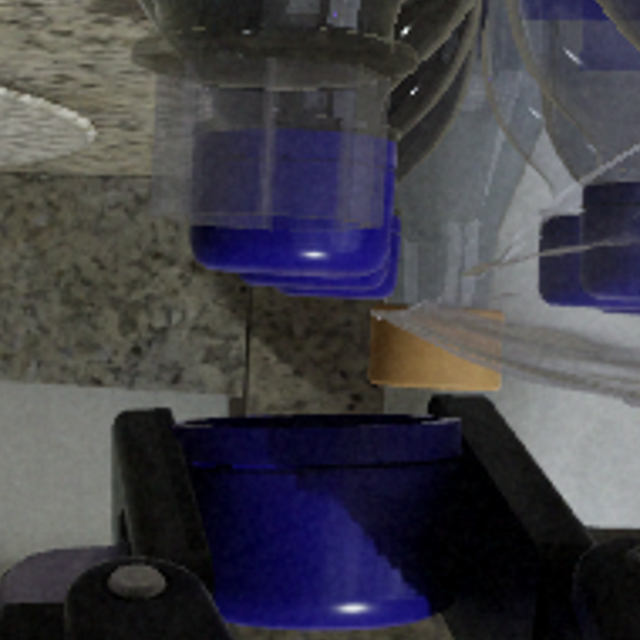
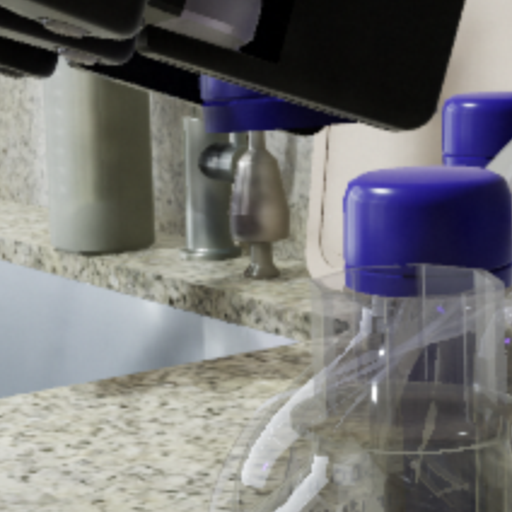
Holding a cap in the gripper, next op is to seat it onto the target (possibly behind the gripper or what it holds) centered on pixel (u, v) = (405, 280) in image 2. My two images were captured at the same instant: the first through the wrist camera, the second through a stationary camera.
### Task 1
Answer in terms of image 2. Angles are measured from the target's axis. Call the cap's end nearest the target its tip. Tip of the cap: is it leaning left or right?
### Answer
Right.
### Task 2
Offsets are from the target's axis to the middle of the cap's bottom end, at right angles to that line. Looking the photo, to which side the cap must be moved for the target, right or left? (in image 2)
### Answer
Right
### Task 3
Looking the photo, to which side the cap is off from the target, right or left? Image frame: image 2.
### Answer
Left
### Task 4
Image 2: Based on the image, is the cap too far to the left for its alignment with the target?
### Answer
Yes
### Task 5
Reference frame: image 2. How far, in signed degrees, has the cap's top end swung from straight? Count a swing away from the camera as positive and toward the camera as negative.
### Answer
+3°
